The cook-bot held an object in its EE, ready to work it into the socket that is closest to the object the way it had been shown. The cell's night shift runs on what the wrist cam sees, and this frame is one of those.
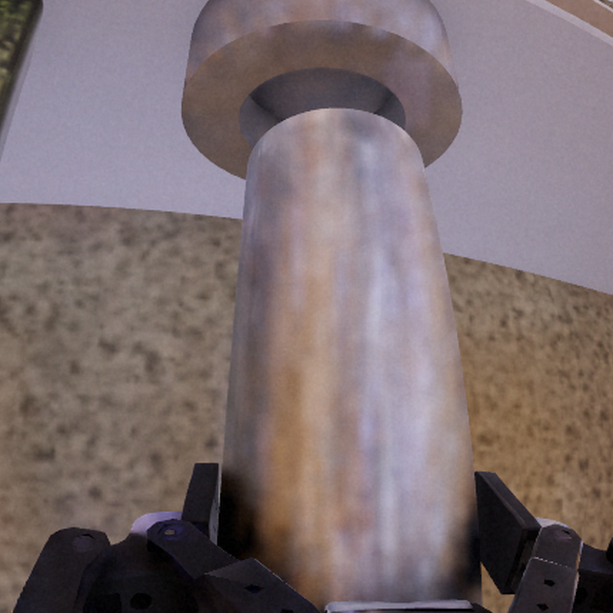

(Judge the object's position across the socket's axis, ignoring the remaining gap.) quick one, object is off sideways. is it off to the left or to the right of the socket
to the right
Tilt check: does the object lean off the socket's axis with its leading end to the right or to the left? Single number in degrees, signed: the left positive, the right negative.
1
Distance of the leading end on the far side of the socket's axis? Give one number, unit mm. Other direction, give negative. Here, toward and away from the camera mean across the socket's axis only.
-10
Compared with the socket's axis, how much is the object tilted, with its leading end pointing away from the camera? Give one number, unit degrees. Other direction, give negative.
10
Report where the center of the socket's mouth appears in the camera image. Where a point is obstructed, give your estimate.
x=322, y=123
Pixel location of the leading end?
x=335, y=172
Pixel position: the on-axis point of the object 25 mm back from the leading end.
x=338, y=219
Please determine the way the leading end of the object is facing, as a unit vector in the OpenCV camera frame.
[0.03, -0.95, 0.31]
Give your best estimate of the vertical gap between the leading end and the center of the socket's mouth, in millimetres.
34
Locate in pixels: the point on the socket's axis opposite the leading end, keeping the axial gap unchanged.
x=323, y=185
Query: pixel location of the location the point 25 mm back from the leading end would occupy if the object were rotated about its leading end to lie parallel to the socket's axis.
x=336, y=226
